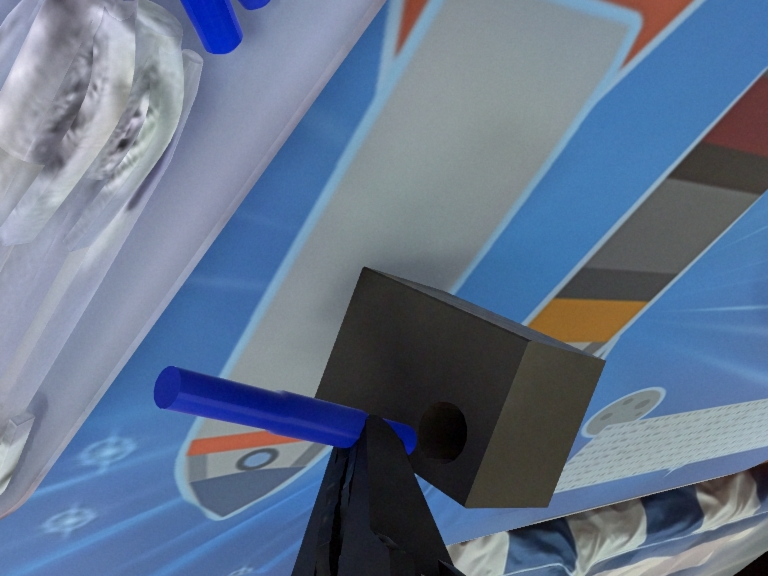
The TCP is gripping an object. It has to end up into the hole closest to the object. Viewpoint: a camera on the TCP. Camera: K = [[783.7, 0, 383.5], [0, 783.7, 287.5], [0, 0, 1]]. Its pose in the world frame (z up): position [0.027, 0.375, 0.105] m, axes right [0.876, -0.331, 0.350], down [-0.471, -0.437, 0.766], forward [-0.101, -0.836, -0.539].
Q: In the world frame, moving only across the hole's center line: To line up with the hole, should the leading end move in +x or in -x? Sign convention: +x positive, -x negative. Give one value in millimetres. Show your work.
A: Move down in the image ≈ -2.3 mm, along [-0.52, -0.25, 0.82]
Move away from the camera ≈ -0.1 mm, along [-0.74, -0.35, -0.58]
x: -2.3 × -0.52 + -0.1 × -0.74 = 1.3 mm
=> 1.3

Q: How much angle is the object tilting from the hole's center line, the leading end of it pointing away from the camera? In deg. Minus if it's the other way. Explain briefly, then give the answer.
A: If it were straight, the object would be seen about 41° from end-on
It's seen about 38° from end-on
Its back end leans 41 - 38 = 3° towards the camera, so its leading end points away from the camera
=> 3

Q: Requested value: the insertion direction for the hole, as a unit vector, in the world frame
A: [0.43, -0.90, 0.00]

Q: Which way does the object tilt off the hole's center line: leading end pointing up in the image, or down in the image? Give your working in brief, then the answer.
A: Leading end at [407, 441]
50 mm back along its center line: [201, 394]
If it were straight, that would be at [186, 423]
The difference has a component of 29.3 px up in the image
At about 6.92 px/mm, that's 29.3 / 6.92 = 4.2 mm
Its back end leans asin(4.2 / 50) = 5° that way, so its leading end points down in the image
=> Down

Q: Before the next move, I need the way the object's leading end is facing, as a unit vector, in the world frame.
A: [0.34, -0.94, 0.04]
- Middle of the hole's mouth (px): [442, 432]
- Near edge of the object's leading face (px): [420, 442]
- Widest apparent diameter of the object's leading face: 32 px
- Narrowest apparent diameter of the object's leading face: 24 px
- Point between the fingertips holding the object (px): [366, 416]
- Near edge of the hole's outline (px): [467, 434]
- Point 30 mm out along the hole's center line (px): [335, 421]
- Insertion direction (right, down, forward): [0.67, 0.19, 0.71]

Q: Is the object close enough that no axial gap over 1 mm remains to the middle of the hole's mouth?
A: No
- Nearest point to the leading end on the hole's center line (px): [409, 429]
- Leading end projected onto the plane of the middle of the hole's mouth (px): [440, 444]
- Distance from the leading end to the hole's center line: 2.3 mm
